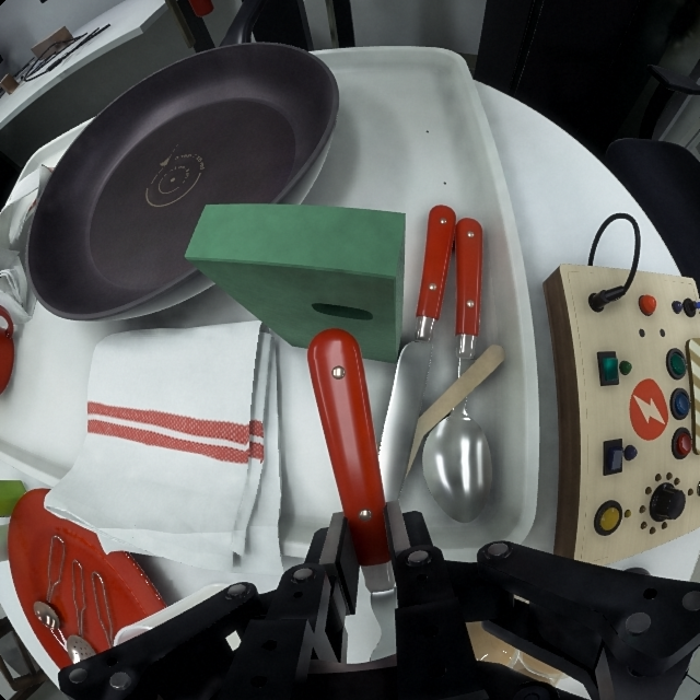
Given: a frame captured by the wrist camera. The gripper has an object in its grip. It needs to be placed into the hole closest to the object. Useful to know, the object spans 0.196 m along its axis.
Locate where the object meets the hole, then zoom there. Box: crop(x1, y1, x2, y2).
crop(220, 240, 460, 480)
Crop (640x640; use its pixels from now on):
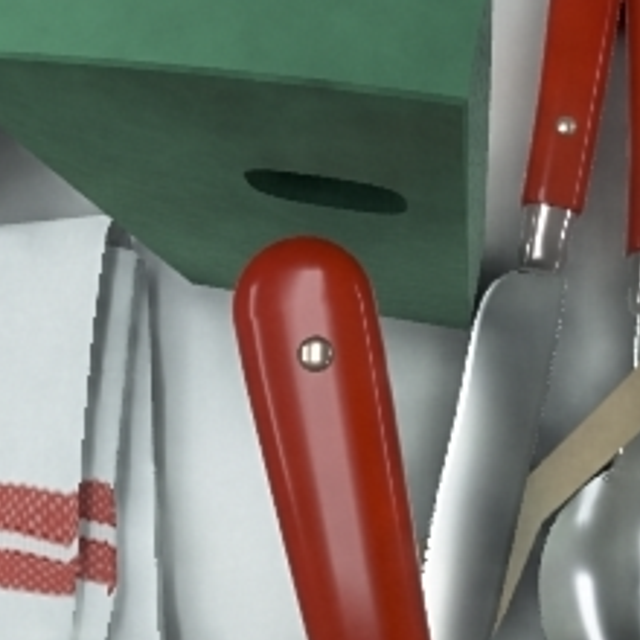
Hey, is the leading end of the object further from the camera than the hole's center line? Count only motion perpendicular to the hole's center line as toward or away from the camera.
yes
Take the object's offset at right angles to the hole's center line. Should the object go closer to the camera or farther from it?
Closer
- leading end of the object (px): (290, 239)
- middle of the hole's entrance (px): (325, 192)
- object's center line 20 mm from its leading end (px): (318, 382)
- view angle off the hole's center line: 72.6 degrees
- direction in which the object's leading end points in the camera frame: [-0.20, -0.96, 0.19]
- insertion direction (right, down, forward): [0.20, -0.96, 0.20]
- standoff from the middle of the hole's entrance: 6.9 mm
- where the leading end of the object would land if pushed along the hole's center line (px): (301, 192)
